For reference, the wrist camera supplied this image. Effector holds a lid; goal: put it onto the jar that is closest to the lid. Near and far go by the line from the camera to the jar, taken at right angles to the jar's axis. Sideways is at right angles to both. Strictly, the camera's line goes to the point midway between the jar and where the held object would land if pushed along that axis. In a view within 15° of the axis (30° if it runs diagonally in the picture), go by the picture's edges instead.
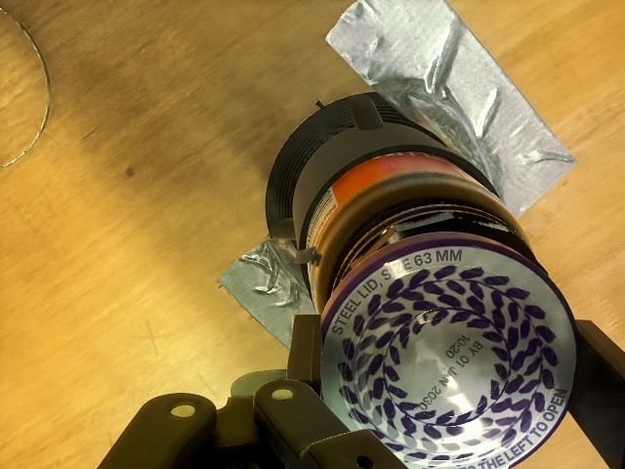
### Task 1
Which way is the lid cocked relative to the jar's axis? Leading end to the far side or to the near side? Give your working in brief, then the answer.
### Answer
Leading end at [439, 353]
10 mm back along its center line: [448, 370]
If it were straight, that would be at [449, 372]
The difference has a component of 2.4 px to the near side
At about 3.58 px/mm, that's 2.4 / 3.58 = 0.7 mm
Its tail end leans asin(0.7 / 10) = 4° that way, so its leading end points to the far side
Answer: Far side

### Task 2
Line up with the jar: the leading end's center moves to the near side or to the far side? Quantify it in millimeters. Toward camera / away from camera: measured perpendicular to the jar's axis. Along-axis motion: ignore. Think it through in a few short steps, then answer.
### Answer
Leading end at [439, 353], jar at [446, 325]
Gap along the axis ≈ 6.4 mm
Pushed straight on, it lands at [434, 342]
Its miss has a component of 9.7 px to the far side
Scale that way ≈ 3.32 px/mm
Offset = 9.7 / 3.32 = 2.9 mm
Answer: 2.9 mm to the near side

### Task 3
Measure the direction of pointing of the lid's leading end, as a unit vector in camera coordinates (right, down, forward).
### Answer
[-0.01, -0.23, 0.97]

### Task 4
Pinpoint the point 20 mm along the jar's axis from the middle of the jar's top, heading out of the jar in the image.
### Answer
[467, 361]
